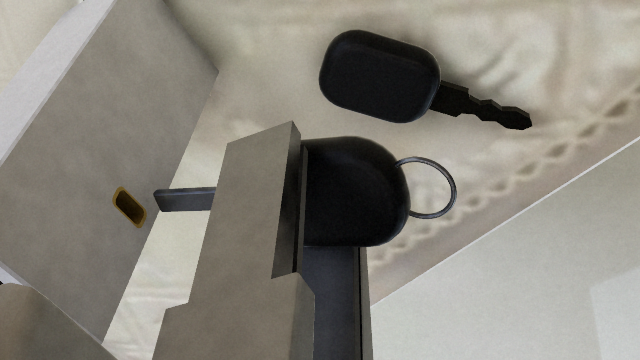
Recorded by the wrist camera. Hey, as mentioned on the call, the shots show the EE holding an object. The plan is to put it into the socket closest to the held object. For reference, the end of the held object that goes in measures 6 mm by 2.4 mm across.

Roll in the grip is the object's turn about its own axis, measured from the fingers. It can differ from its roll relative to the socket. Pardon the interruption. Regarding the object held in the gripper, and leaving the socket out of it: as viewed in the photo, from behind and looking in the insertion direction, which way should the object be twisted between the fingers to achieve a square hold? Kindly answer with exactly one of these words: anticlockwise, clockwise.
anticlockwise
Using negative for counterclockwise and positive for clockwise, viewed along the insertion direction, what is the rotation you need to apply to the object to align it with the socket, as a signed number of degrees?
-13°
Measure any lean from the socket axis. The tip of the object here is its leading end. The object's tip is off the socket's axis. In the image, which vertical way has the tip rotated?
Up
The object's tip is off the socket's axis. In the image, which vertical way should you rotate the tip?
Down
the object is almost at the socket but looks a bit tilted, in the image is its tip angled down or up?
its tip is angled up.
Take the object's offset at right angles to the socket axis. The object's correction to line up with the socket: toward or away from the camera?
Toward
